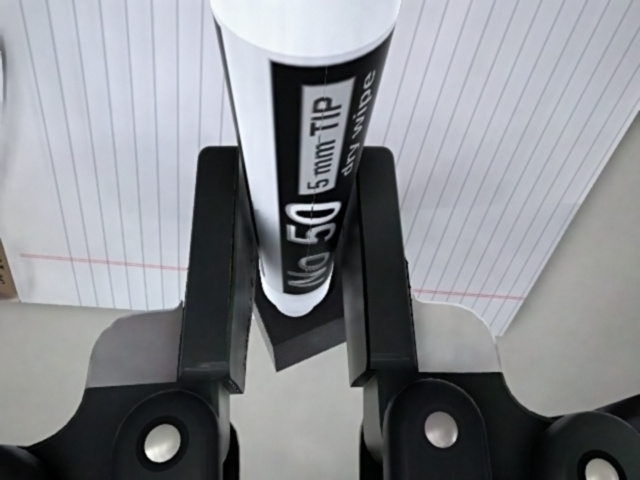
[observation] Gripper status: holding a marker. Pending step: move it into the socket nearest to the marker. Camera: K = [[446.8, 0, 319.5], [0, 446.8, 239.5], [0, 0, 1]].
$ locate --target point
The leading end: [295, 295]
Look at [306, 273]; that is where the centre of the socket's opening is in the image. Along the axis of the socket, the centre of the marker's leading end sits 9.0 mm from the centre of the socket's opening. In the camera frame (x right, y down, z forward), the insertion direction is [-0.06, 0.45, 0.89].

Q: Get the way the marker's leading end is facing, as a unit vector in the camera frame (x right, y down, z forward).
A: [-0.06, 0.44, 0.90]

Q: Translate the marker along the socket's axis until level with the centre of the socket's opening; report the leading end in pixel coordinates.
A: [294, 305]

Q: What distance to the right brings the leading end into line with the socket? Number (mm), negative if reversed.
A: 2.9

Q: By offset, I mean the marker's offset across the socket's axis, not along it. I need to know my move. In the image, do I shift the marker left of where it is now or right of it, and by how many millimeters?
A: Right of it, 2.9 mm

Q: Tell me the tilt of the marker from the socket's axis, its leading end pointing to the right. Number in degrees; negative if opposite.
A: -0.1

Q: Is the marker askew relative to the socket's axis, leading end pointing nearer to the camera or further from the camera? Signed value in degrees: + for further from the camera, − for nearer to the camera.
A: 0.5

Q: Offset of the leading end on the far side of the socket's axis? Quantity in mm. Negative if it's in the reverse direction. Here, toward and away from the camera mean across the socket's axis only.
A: -10.4

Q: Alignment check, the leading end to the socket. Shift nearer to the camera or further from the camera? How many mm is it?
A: Further, 10.4 mm

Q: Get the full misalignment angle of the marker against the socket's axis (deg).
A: 0.5°
